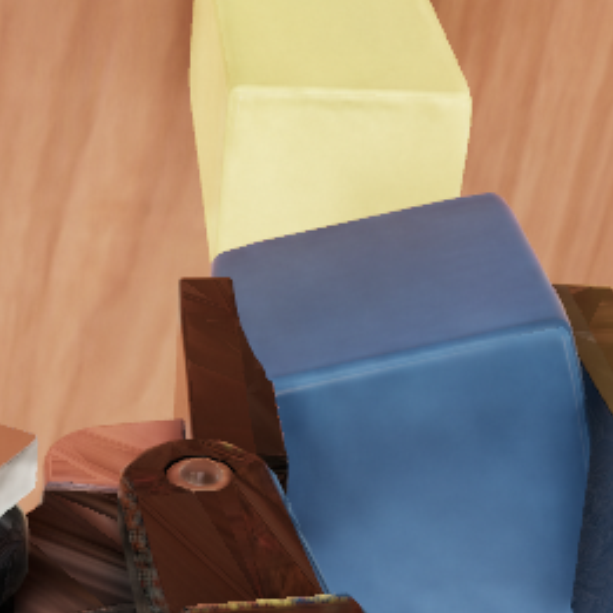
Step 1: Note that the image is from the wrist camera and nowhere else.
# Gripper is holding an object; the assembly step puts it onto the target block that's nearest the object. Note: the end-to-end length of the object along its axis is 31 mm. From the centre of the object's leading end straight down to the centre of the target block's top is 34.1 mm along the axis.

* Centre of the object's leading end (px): [378, 347]
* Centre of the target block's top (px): [341, 201]
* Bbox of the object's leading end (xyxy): [202, 182, 545, 500]
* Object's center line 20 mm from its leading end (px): [406, 448]
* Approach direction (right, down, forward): [-0.02, -0.49, 0.87]
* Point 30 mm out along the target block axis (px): [378, 343]
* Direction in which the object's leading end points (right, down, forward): [0.01, -0.38, 0.93]
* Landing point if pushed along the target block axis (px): [335, 185]

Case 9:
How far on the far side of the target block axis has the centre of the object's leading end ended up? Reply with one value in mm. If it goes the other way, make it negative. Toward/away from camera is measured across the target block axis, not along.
-2

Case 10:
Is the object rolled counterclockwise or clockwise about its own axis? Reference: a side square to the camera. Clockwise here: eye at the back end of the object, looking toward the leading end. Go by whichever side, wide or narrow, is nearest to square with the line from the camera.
Clockwise

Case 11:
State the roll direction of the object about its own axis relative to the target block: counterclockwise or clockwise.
Counterclockwise

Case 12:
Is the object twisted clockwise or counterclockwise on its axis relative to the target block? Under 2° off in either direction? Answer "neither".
Counterclockwise

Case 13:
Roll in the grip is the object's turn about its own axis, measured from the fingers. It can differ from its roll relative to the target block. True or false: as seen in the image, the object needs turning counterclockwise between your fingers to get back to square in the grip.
False

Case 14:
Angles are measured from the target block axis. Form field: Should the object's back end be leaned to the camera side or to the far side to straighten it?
The back end should be leaned 8° to the far side.
